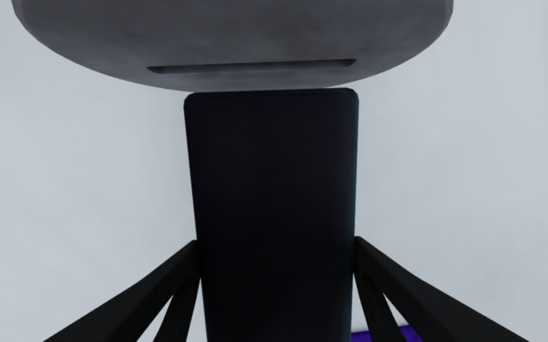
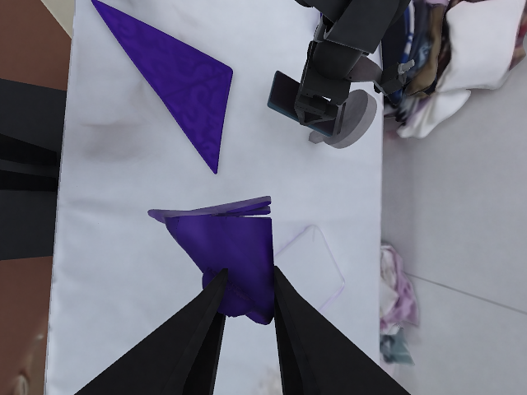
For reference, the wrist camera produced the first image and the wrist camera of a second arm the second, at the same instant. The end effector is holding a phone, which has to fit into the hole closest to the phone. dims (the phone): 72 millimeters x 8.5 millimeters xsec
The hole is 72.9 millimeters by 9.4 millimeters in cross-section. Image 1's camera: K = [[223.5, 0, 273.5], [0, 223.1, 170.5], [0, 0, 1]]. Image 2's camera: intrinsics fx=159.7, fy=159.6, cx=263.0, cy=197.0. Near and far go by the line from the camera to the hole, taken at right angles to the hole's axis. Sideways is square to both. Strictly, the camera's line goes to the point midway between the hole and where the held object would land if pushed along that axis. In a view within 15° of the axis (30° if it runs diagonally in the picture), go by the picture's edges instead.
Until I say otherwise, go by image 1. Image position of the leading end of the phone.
[270, 90]
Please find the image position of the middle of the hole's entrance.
[251, 66]
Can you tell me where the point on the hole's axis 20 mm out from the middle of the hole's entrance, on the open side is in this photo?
[254, 123]
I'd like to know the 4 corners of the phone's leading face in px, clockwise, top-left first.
[185, 91], [356, 86], [349, 89], [192, 94]
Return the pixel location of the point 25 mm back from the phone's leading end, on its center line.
[272, 151]
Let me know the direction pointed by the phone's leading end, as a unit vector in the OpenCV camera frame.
[-0.03, -0.98, -0.18]
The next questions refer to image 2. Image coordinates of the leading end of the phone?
[334, 122]
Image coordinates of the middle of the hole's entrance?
[341, 118]
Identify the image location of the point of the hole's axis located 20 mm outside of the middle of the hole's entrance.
[334, 114]
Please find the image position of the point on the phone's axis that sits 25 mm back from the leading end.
[325, 117]
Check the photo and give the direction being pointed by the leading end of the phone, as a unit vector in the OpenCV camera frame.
[0.91, 0.25, 0.34]
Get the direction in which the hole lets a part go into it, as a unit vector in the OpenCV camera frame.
[0.90, 0.25, 0.36]
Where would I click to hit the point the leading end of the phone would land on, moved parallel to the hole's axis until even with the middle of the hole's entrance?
[336, 123]
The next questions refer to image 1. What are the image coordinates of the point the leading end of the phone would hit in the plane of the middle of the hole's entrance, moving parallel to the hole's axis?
[270, 74]
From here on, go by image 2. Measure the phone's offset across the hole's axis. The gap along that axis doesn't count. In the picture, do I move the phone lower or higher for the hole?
Move it higher in the picture.
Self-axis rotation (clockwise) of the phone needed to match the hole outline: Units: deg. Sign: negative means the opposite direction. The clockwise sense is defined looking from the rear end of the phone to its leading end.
0
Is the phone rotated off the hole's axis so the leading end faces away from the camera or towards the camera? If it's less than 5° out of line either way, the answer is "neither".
neither
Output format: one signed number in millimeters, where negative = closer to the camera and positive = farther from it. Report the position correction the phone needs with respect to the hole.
-4.5
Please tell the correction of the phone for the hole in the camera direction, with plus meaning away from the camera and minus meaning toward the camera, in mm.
-4.5 mm
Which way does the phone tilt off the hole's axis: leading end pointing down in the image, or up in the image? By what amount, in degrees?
1° up
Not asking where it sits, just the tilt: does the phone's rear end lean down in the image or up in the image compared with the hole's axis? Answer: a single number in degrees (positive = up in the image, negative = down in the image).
-1
